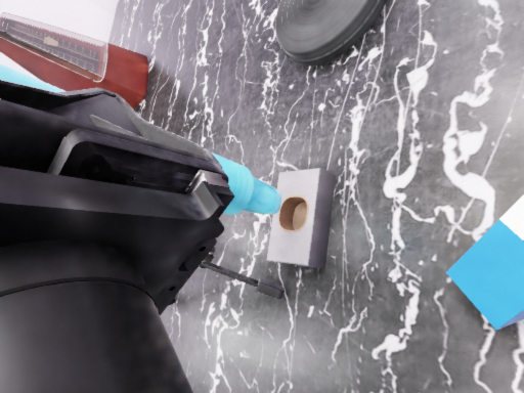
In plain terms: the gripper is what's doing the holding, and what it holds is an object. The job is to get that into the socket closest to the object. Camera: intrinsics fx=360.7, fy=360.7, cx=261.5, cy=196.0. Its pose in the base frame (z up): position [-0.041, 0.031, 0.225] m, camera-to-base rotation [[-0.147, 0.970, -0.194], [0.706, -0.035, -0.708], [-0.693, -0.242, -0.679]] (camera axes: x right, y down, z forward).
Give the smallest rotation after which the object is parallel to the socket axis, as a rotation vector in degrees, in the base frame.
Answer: [1, 0, 0]
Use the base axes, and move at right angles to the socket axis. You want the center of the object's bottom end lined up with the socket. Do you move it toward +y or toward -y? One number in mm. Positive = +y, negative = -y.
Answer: -4.8
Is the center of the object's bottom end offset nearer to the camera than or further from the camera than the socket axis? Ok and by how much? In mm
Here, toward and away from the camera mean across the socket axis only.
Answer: 4.2 mm nearer
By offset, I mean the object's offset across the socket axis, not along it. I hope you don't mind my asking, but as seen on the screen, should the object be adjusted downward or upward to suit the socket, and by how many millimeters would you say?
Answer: Downward, 2.8 mm
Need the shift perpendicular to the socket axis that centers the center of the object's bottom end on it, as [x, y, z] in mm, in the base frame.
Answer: [1.7, -4.8, 0.0]
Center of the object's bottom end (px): (274,203)
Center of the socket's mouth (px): (292,213)
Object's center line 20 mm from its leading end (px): (254,196)
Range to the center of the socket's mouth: 27.4 cm
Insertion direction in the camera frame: [0.69, 0.24, 0.68]
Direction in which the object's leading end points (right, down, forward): [0.69, 0.24, 0.69]
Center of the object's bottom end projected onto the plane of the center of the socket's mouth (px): (298,211)
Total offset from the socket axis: 5.1 mm
